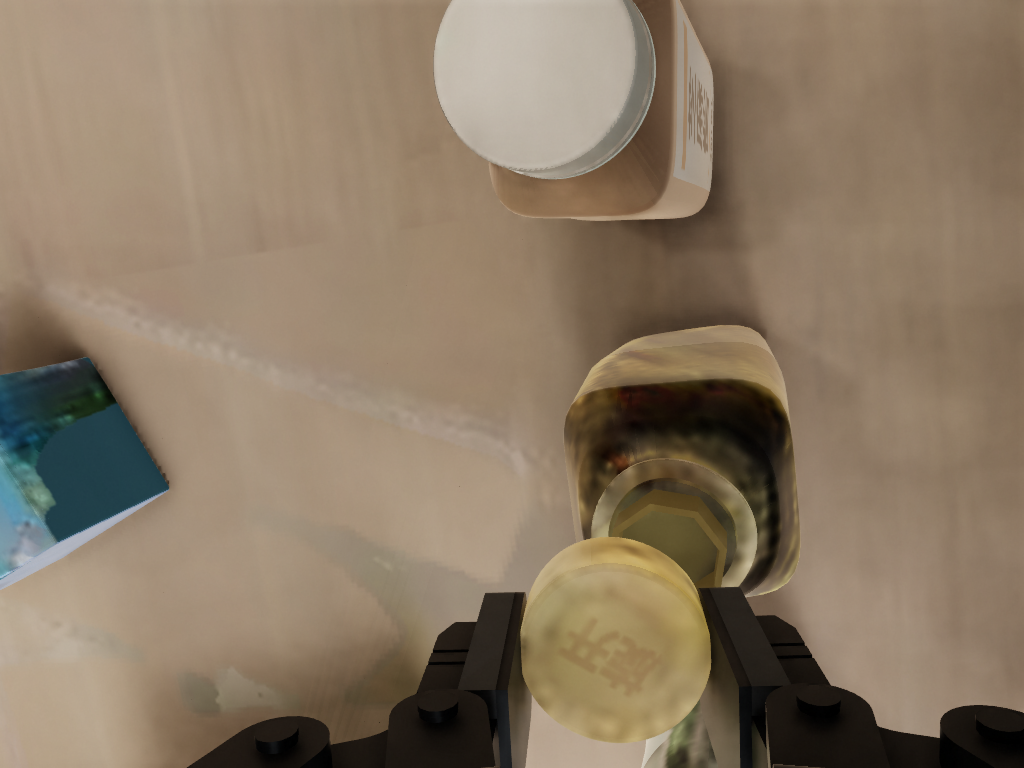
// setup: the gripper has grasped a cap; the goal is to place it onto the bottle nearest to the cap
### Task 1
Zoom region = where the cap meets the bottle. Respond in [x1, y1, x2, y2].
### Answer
[420, 410, 750, 740]
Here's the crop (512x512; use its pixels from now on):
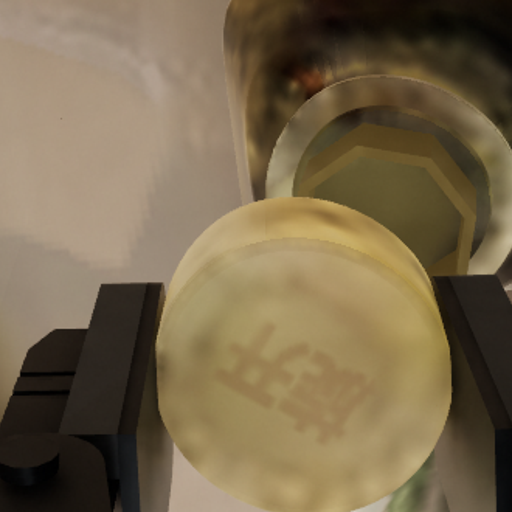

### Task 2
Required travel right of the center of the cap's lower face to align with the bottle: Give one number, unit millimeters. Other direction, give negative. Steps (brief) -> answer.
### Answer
Leading end at (299, 326), bottle at (381, 234)
Gap along the axis ≈ 34.9 mm
Pushed straight on, it lands at (332, 214)
Its miss has a component of 52.7 px left
Scale that way ≈ 7.7 px/mm
Offset = 52.7 / 7.7 = 6.8 mm
Final answer: 6.8

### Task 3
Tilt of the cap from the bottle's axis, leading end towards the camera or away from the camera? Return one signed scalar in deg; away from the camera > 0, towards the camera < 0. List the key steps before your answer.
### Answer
If it were straight, the cap would be seen about 26° from end-on
It's seen about 19° from end-on
Its back end leans 26 - 19 = 7° towards the camera, so its leading end points away from the camera
Final answer: 7

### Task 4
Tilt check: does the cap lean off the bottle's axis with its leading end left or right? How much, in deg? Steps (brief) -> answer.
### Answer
Leading end at (299, 326)
10 mm back along its center line: (305, 360)
If it were straight, that would be at (287, 368)
The difference has a component of 15.3 px right
At about 10.0 px/mm, that's 15.3 / 10.0 = 1.5 mm
Its back end leans asin(1.5 / 10) = 9° that way, so its leading end points left
Final answer: 9 degrees left

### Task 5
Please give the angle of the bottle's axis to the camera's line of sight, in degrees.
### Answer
21

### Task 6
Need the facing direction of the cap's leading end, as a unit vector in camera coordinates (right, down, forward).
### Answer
[0.06, -0.07, 1.00]

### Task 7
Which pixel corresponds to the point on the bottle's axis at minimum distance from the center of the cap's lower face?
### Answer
(360, 351)
